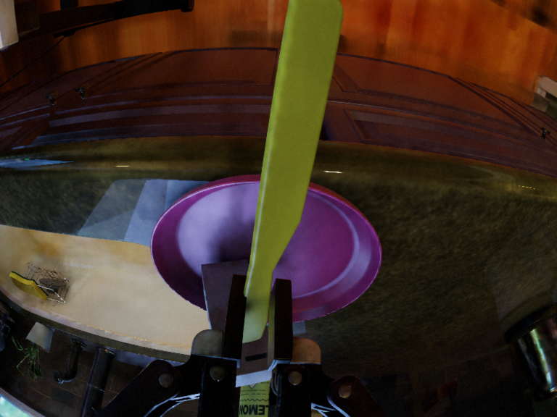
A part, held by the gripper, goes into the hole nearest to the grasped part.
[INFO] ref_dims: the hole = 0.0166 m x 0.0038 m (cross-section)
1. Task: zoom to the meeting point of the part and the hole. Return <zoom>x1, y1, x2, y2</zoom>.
<zoom>190, 300, 290, 400</zoom>
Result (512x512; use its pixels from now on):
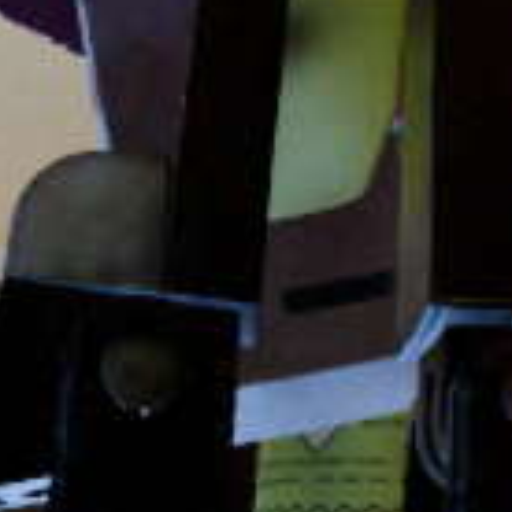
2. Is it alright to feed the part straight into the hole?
No. Move the part 7.8 mm to the right and 1.7 mm nearer to the camera. Then push it straight in.
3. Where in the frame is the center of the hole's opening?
(343, 292)
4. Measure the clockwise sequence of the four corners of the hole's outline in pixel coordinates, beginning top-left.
(280, 291), (399, 267), (406, 292), (286, 316)
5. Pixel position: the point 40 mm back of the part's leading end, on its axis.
(329, 71)
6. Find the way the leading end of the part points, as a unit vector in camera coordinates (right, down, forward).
[-0.15, 0.73, 0.67]
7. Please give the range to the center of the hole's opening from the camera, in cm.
19.3 cm
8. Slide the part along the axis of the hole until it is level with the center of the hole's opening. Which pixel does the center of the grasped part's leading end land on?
(291, 264)
